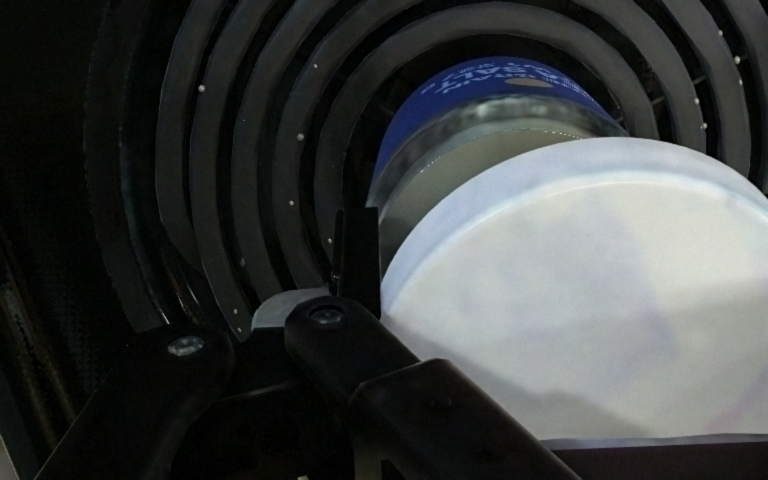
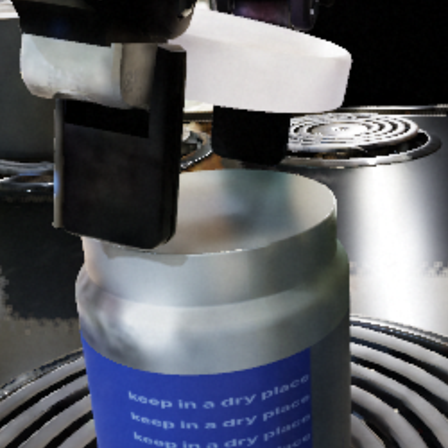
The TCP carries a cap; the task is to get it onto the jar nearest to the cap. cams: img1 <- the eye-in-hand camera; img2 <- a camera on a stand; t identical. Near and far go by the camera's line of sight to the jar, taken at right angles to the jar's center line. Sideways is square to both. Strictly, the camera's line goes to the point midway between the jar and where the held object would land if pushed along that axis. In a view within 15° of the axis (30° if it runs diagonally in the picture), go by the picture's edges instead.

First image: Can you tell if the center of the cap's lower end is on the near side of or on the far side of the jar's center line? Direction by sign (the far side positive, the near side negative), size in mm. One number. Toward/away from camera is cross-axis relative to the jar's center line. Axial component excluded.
0
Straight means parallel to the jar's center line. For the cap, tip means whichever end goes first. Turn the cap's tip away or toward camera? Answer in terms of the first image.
away
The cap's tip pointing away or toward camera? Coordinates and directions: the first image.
toward
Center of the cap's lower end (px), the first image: [581, 328]
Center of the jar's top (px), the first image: [523, 282]
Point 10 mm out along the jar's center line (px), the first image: [528, 300]
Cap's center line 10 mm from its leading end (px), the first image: [596, 368]
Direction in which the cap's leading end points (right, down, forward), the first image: [-0.03, -0.51, 0.86]
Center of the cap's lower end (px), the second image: [201, 72]
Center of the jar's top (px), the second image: [211, 202]
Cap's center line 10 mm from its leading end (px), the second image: [208, 27]
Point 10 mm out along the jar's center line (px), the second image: [208, 160]
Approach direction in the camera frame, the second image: [0.03, 0.95, 0.32]
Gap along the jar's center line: 29 mm
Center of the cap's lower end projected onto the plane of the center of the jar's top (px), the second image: [212, 193]
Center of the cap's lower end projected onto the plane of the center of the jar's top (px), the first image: [556, 268]
